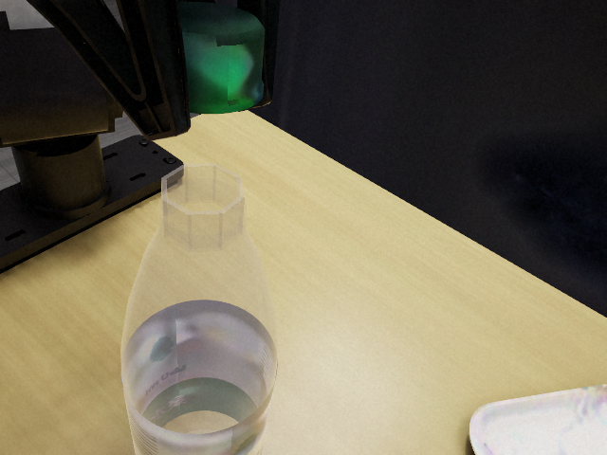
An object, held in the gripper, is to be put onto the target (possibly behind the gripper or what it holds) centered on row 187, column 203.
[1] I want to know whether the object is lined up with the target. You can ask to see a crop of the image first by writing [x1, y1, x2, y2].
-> [0, 0, 340, 340]
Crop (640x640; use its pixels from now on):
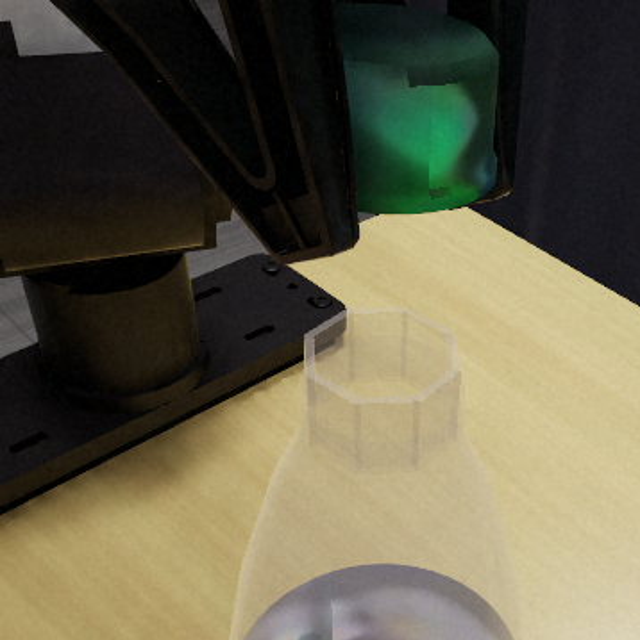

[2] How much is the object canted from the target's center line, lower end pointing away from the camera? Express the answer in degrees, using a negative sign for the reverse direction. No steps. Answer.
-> -6

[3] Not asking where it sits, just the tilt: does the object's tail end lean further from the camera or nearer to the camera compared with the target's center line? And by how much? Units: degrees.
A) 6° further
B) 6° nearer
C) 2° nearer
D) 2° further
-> A

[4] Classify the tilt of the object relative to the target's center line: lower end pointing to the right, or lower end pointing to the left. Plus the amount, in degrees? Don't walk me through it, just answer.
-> 0°

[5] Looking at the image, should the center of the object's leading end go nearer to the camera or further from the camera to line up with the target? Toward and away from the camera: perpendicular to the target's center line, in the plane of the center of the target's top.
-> Nearer

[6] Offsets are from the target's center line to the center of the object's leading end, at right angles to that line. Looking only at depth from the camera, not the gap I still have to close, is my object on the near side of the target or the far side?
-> It's on the far side.

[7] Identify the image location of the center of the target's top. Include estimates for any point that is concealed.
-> (383, 352)

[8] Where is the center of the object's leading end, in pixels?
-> (385, 165)

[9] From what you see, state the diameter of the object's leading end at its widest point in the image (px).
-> 227

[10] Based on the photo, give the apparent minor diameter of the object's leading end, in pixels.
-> 90

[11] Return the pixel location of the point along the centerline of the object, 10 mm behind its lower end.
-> (385, 96)

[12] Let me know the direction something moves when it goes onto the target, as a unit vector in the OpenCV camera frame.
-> [-0.14, 0.73, 0.67]

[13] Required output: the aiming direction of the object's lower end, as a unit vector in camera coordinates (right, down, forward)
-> [-0.12, 0.79, 0.60]

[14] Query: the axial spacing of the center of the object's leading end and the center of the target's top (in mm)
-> 26.5

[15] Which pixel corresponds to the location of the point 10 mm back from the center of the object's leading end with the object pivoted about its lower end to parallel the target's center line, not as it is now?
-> (385, 99)

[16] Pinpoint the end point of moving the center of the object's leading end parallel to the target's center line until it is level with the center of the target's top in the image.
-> (384, 313)
